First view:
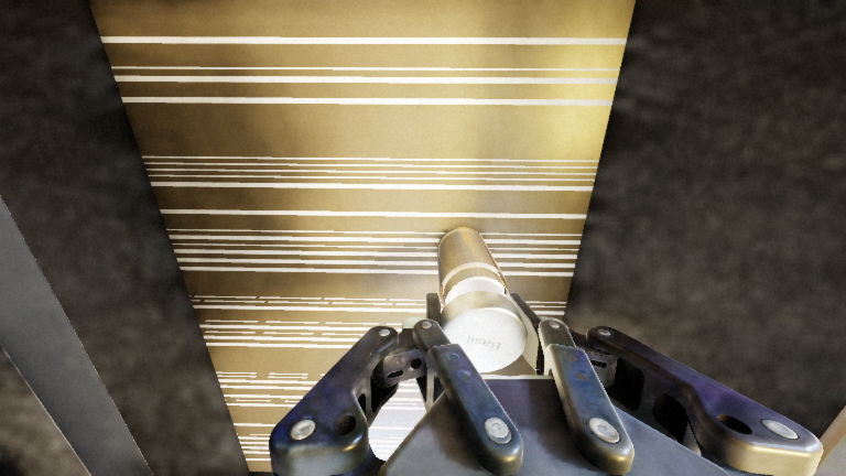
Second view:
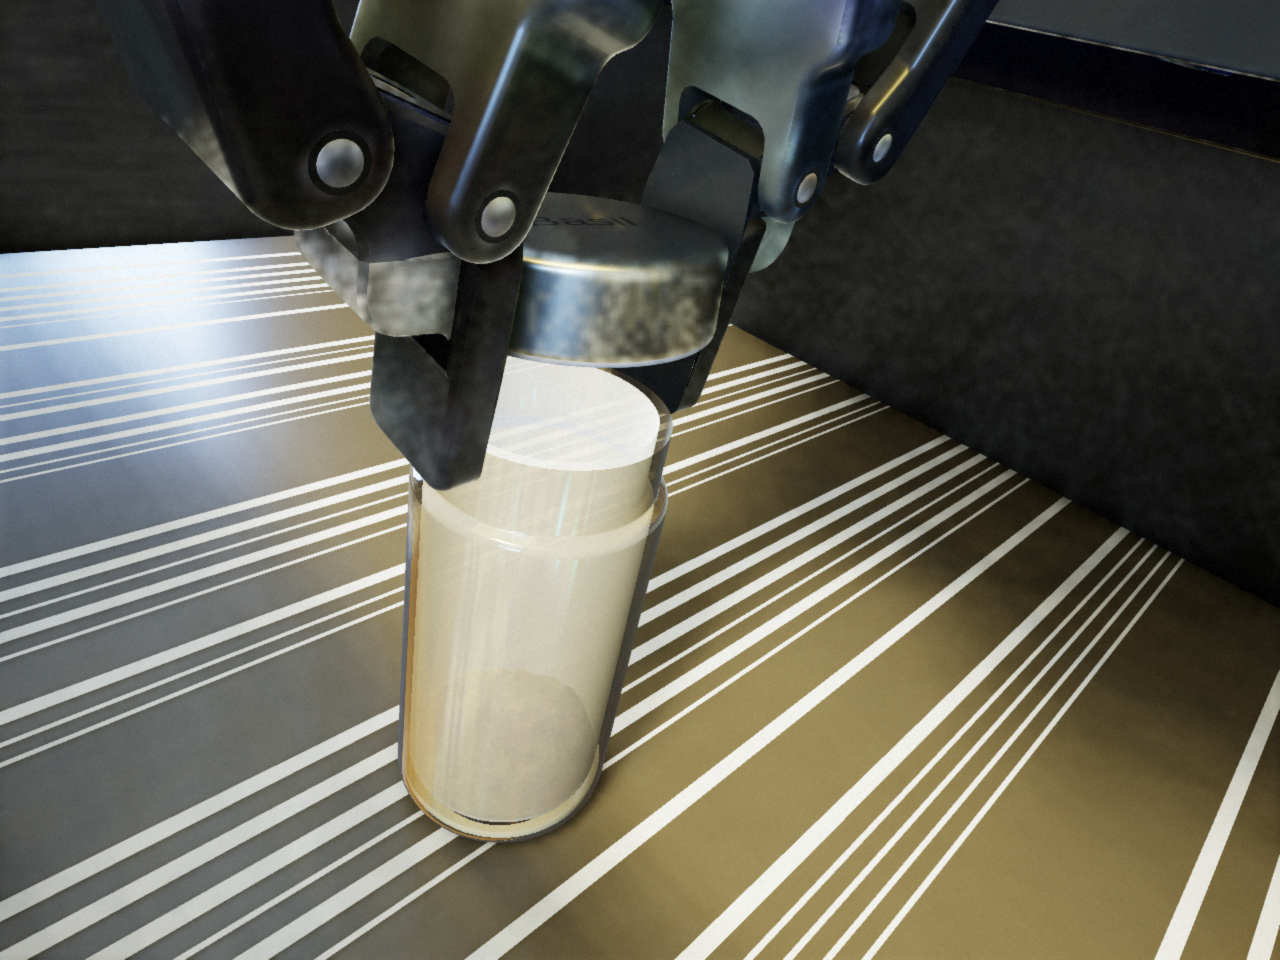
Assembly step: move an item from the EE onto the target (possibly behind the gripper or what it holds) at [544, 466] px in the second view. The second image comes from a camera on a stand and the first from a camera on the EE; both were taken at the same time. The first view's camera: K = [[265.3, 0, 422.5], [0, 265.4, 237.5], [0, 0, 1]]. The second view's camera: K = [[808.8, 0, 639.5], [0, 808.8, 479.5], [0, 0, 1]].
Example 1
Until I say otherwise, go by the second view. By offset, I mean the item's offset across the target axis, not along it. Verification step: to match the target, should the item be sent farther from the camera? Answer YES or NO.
NO

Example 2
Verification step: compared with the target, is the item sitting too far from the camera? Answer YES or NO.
YES

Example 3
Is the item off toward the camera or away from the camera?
away from the camera

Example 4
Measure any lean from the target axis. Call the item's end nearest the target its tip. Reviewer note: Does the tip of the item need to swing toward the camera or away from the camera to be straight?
The tip needs to swing 3° away from the camera.

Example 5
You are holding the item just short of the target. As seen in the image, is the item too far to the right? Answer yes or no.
Yes

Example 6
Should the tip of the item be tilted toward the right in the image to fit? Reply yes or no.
no

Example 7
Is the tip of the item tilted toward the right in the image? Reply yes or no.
yes

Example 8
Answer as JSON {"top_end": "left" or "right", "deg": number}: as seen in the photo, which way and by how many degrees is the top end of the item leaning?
{"top_end": "left", "deg": 4}
